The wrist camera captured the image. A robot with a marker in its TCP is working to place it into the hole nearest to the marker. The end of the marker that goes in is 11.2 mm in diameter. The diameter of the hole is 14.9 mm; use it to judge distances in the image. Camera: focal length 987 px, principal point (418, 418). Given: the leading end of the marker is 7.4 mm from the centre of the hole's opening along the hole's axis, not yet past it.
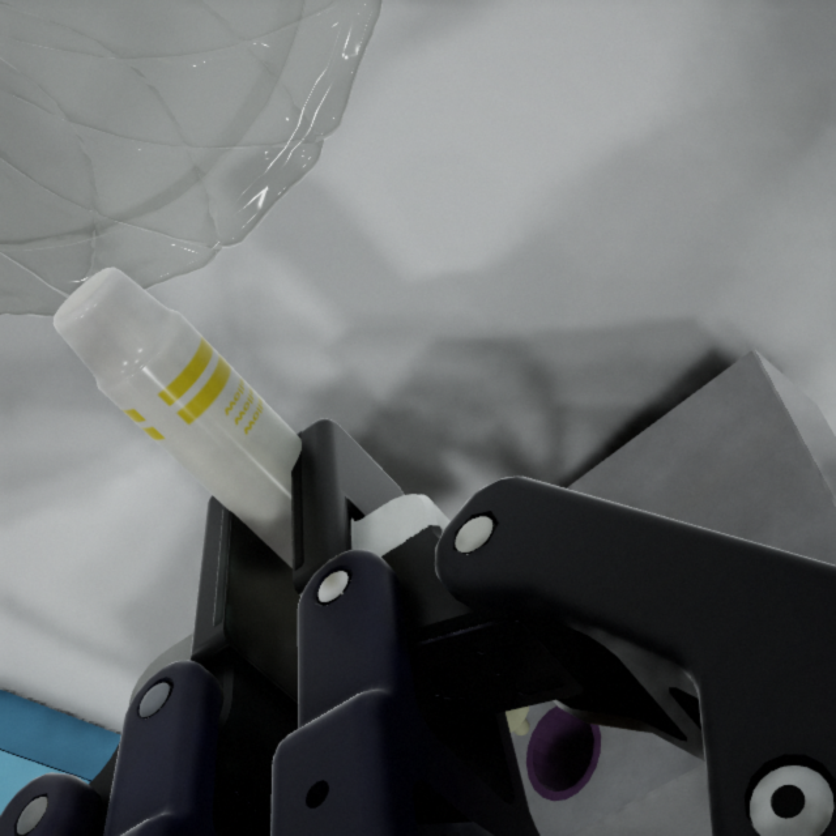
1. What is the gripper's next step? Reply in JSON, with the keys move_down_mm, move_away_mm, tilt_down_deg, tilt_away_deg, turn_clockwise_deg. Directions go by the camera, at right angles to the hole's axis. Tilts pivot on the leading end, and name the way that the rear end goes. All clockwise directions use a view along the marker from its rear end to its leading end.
{"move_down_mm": 0.3, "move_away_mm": -3.1, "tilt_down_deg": 14, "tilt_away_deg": 5, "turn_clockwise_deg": 0}
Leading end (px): (525, 731)
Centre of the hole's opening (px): (562, 750)
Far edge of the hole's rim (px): (536, 738)
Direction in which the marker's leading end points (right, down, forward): [0.57, 0.66, 0.48]
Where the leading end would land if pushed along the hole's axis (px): (552, 743)
